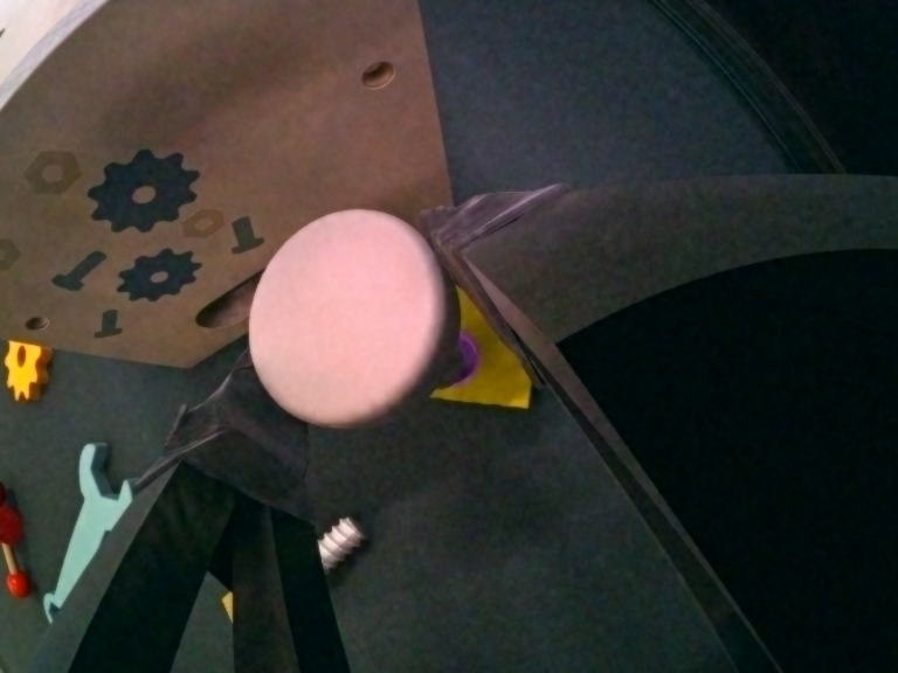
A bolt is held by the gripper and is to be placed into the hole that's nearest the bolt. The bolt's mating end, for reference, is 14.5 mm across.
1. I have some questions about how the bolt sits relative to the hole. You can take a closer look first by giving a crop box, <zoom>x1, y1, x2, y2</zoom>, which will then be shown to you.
<zoom>330, 260, 520, 450</zoom>
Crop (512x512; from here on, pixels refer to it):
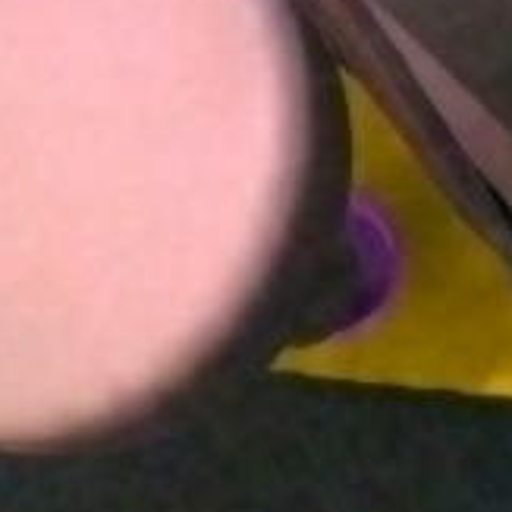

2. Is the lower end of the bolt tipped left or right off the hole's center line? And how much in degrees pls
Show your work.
Lower end at (294, 280)
50 mm back along its center line: (51, 157)
If it were straight, that would be at (203, 208)
The difference has a component of 157.4 px left
At about 17.12 px/mm, that's 157.4 / 17.12 = 9.2 mm
Its upper end leans asin(9.2 / 50) = 11° that way, so its lower end points right
So: right, 11°

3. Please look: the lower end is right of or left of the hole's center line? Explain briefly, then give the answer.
Lower end at (294, 280), hole at (321, 261)
Gap along the axis ≈ 12.3 mm
Pushed straight in, it lands at (305, 288)
Its miss has a component of 16.3 px left
Scale that way ≈ 9.09 px/mm
Offset = 16.3 / 9.09 = 1.8 mm
So: left

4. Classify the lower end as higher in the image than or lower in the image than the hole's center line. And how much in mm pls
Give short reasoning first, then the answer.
Lower end at (294, 280), hole at (321, 261)
Gap along the axis ≈ 12.3 mm
Pushed straight in, it lands at (305, 288)
Its miss has a component of 27.8 px down in the image
Scale that way ≈ 9.14 px/mm
Offset = 27.8 / 9.14 = 3.0 mm
So: lower, 3.0 mm

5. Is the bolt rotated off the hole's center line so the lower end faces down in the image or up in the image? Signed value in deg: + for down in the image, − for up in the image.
4

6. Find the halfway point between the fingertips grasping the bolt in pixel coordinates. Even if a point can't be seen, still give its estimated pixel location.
(35, 89)

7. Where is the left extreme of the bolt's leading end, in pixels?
(228, 282)

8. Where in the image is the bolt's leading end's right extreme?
(362, 277)

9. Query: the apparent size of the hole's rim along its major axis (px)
144 px

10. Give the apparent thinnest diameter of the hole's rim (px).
142 px

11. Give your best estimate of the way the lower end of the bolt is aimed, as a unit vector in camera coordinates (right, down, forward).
[0.26, 0.20, 0.94]
